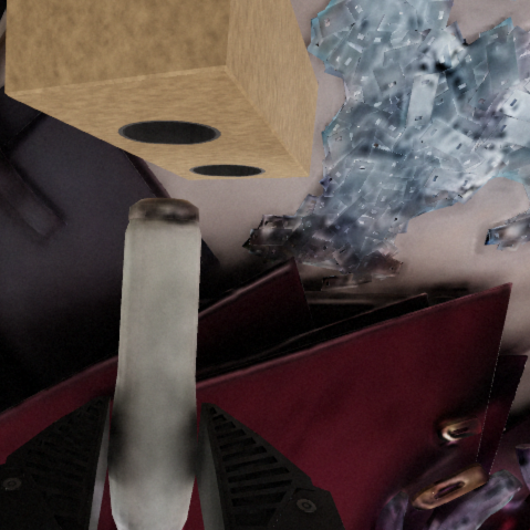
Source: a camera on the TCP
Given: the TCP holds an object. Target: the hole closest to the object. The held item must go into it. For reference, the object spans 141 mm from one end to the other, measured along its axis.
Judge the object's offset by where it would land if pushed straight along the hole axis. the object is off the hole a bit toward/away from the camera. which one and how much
away, 6.6 mm
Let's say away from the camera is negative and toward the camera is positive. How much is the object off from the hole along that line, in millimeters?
-6.6 mm
